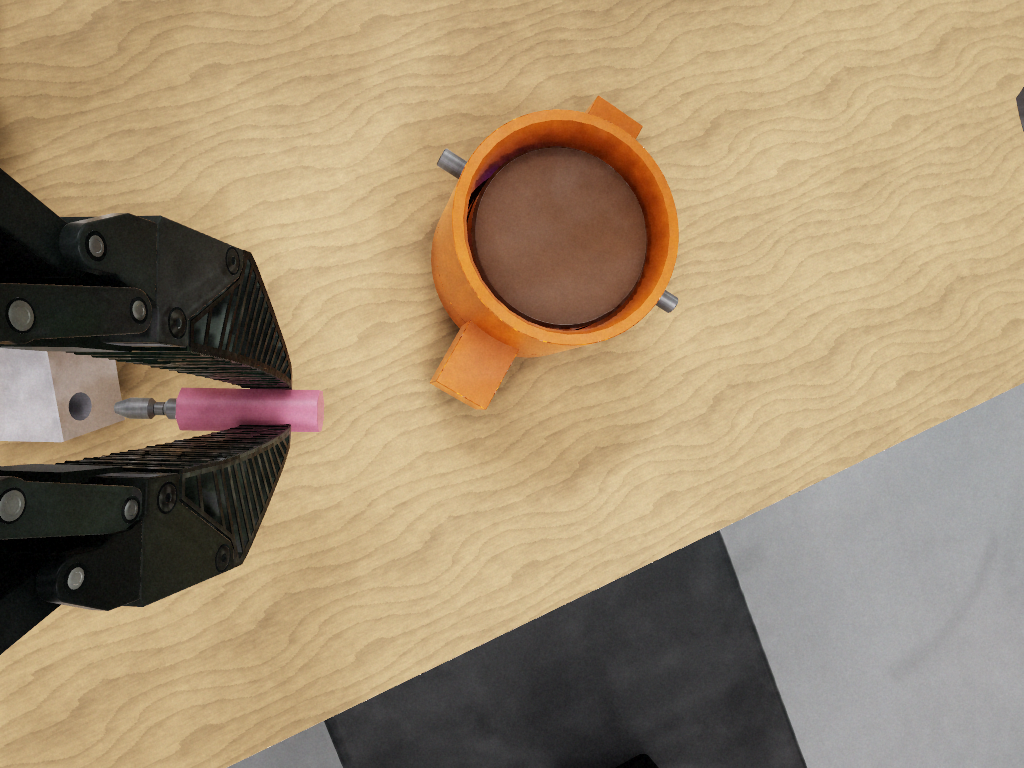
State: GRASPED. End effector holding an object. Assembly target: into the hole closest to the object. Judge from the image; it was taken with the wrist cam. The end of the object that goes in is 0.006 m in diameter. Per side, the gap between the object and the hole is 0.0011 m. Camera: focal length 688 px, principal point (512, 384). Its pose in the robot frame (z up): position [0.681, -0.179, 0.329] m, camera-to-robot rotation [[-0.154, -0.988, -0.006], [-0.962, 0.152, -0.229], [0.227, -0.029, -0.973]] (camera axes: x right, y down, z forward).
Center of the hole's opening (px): (80, 406)
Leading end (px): (115, 407)
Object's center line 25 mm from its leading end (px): (209, 409)
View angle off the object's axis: 67°
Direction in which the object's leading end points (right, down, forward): [-0.99, -0.02, -0.12]
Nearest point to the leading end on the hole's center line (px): (125, 406)
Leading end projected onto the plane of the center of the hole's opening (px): (69, 407)
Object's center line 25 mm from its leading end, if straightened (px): (195, 408)

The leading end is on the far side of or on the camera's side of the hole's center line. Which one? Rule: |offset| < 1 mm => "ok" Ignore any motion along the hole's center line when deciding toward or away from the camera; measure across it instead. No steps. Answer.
Camera's side

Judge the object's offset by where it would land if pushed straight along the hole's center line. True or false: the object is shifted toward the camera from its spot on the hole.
True

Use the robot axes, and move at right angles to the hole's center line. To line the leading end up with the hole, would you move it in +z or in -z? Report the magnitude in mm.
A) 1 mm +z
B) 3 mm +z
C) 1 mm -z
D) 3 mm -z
D

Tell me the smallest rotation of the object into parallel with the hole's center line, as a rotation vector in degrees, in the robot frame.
[-18, 3, 0]

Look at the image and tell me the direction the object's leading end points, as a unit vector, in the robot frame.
[0.17, 0.98, -0.11]

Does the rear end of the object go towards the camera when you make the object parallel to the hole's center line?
Yes

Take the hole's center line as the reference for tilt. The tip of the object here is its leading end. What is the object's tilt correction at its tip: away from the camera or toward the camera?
The tip needs 18° away from the camera.

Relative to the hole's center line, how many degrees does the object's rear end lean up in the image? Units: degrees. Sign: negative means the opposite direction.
0
